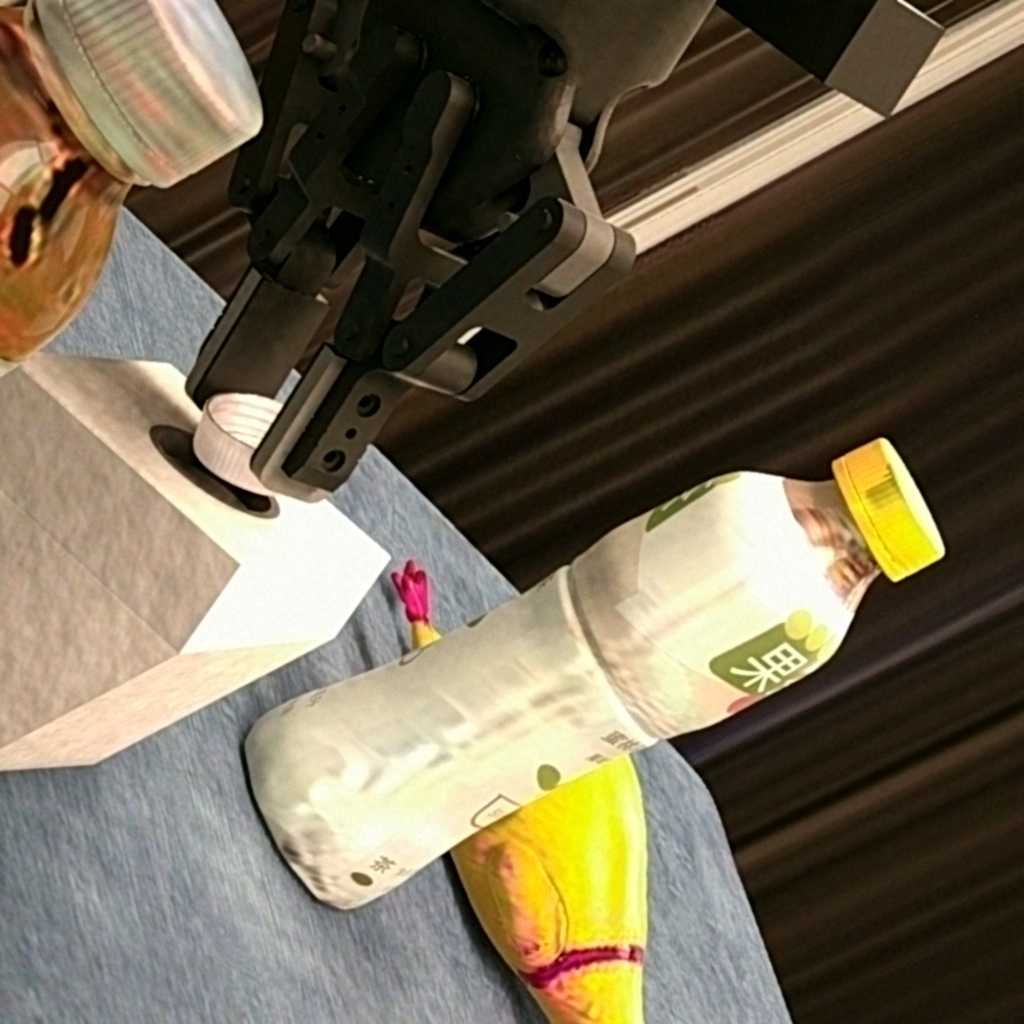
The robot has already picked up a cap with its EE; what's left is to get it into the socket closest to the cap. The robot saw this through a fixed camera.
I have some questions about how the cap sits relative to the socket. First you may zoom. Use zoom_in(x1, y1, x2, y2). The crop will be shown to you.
zoom_in(90, 330, 400, 640)
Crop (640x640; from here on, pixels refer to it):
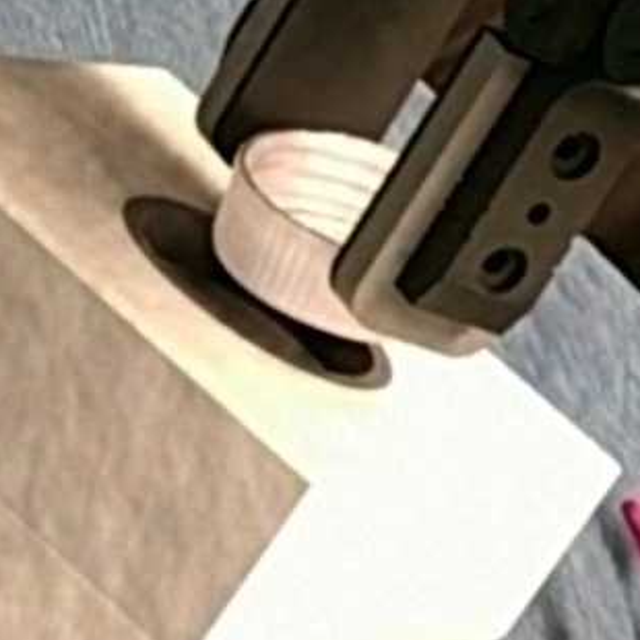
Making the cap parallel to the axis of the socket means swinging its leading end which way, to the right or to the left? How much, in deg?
13° left
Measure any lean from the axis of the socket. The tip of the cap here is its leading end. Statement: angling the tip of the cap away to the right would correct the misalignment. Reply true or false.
false
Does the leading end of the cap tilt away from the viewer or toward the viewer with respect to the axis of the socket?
Away
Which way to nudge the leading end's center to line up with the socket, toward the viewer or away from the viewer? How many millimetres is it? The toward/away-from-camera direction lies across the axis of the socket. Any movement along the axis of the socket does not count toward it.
1 mm toward
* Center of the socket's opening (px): (258, 292)
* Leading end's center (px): (337, 279)
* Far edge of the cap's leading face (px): (364, 232)
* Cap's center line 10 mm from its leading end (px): (364, 207)
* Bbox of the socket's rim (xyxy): [141, 208, 374, 377]
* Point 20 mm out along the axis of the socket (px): (349, 158)
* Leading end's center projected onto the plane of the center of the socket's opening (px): (307, 323)
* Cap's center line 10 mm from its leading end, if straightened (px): (383, 213)
